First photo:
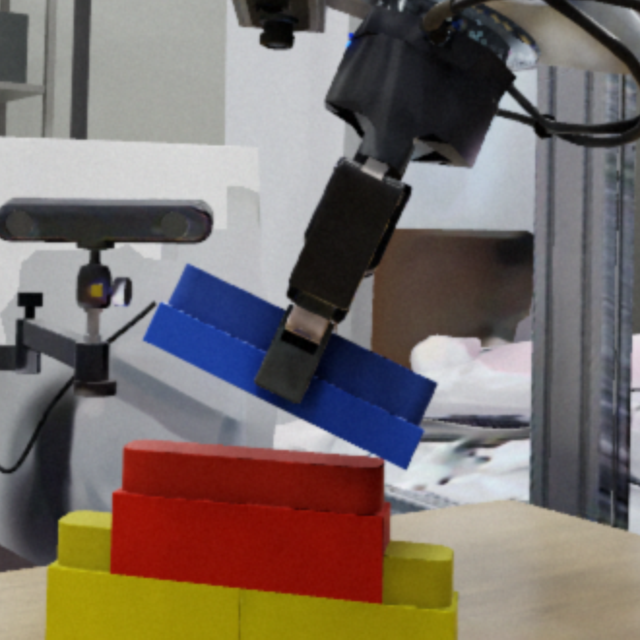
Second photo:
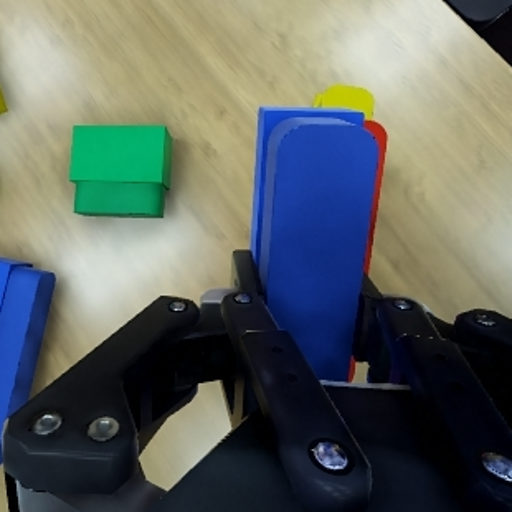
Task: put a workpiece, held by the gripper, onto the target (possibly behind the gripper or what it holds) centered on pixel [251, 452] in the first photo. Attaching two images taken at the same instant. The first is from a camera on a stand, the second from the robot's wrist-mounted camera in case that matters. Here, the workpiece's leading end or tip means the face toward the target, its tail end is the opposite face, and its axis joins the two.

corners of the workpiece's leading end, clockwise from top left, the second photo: (258, 106), (347, 108), (313, 408), (240, 403)
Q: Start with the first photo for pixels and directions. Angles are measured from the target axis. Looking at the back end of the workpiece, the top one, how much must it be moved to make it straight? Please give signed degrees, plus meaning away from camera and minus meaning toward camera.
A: -3°
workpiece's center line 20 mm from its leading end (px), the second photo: (298, 295)
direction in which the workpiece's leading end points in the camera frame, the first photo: [-0.43, 0.90, -0.07]
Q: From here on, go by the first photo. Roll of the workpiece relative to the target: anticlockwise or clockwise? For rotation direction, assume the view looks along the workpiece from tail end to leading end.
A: anticlockwise
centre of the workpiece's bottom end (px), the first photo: (273, 401)
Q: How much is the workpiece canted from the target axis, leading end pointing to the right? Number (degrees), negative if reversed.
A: -24
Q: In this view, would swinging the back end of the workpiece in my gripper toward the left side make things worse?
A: No
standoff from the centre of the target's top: 27.7 mm
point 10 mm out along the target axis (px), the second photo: (344, 247)
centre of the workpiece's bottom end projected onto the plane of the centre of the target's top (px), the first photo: (271, 464)
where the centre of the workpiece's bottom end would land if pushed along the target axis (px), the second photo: (282, 270)
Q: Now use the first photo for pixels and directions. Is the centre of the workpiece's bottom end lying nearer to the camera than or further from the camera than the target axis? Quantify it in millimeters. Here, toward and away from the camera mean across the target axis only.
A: 25.6 mm nearer
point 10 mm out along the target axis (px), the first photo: (252, 431)
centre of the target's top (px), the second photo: (339, 248)
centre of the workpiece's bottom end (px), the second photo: (288, 271)
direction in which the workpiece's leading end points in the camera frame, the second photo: [0.07, -0.27, 0.96]
